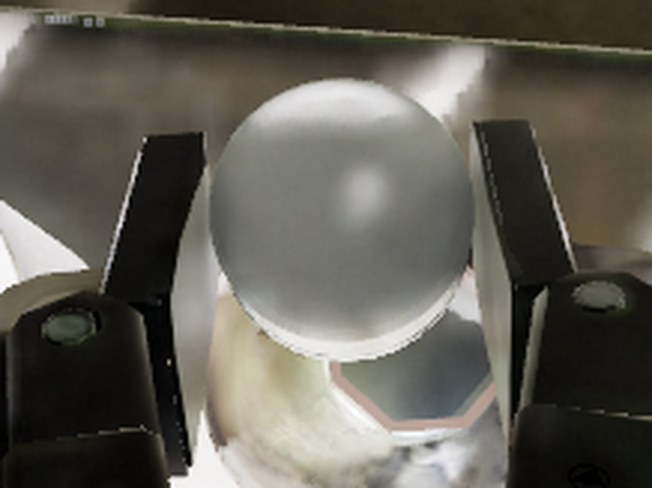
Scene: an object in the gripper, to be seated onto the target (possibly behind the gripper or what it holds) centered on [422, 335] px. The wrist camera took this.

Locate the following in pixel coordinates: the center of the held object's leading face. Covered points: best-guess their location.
(345, 235)
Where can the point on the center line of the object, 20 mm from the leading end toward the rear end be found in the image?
(344, 208)
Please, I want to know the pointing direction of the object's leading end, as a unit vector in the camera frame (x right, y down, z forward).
[-0.04, 0.16, 0.99]
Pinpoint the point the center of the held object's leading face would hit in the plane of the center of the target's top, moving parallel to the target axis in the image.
(344, 242)
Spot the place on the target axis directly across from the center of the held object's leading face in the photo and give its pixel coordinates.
(425, 331)
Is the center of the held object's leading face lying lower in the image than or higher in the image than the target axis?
higher
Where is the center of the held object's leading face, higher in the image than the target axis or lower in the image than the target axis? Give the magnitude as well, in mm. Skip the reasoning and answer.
higher, 11.8 mm
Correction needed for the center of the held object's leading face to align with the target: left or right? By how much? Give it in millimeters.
right, 9.9 mm
